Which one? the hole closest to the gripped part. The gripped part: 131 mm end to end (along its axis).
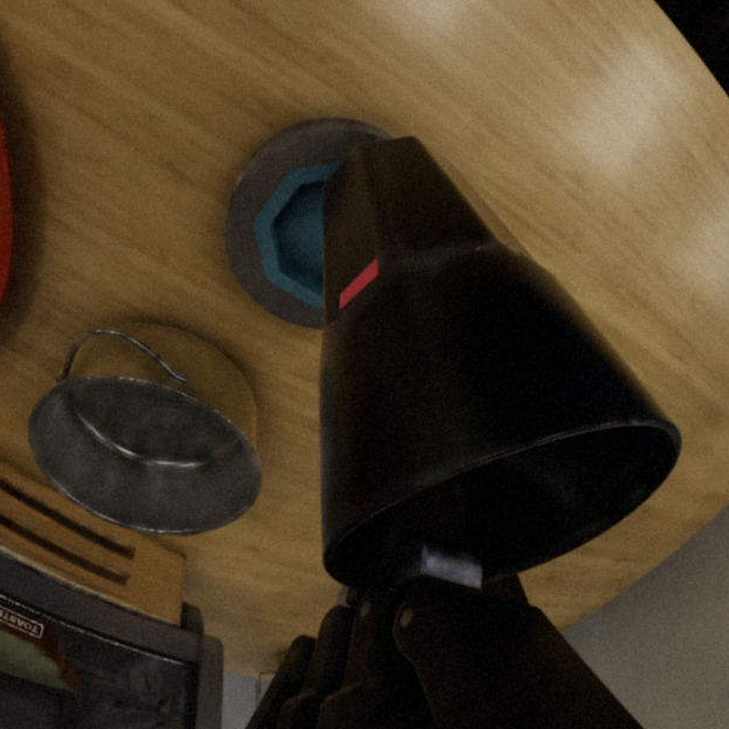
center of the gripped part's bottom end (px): (390, 197)
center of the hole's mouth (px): (336, 238)
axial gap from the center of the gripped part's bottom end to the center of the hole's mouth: 20 mm
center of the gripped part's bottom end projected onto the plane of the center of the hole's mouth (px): (381, 180)

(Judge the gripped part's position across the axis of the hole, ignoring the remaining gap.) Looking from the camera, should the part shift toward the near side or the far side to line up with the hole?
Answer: Far side

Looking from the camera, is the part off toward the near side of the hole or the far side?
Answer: Near side

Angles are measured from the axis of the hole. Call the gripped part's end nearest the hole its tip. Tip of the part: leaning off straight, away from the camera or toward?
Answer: Toward

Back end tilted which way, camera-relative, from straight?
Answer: Away from the camera.
